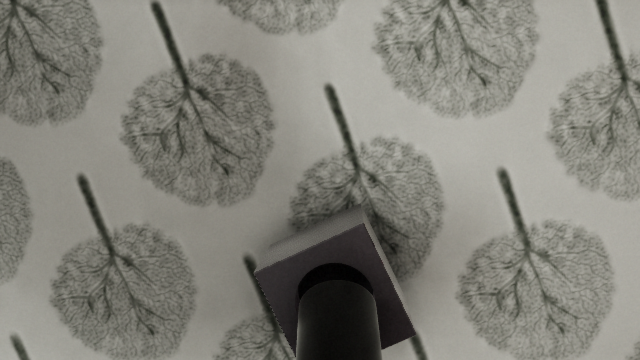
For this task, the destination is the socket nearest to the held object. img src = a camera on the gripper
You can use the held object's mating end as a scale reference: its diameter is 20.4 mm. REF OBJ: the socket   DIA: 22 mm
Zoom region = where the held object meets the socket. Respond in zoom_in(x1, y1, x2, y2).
zoom_in(250, 180, 430, 360)
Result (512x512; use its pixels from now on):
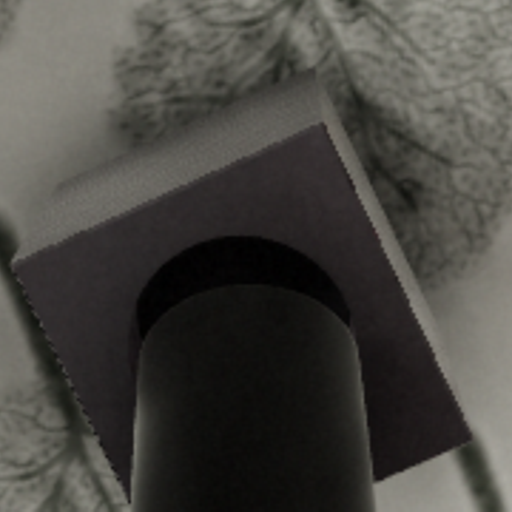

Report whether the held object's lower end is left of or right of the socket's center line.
right

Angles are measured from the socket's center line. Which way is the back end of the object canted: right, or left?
It's canted right.

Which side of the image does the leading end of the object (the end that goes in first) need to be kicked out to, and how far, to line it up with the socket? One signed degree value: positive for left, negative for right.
-3.4°

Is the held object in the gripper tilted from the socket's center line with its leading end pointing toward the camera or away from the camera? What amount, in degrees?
toward, 23.7°

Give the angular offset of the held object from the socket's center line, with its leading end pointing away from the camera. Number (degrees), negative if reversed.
-23.7

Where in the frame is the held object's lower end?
[248, 367]

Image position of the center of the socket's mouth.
[241, 346]

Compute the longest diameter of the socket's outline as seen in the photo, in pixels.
229 px

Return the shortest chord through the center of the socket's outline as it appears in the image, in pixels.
218 px

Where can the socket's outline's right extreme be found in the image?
[355, 354]

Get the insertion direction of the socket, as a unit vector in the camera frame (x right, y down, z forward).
[0.05, -0.12, 0.99]

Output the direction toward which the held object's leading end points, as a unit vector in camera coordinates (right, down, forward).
[0.01, -0.51, 0.86]

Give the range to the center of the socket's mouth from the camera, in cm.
14.9 cm

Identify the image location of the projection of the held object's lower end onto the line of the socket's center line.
[239, 369]

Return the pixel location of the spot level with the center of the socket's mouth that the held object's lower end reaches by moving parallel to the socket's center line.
[249, 345]
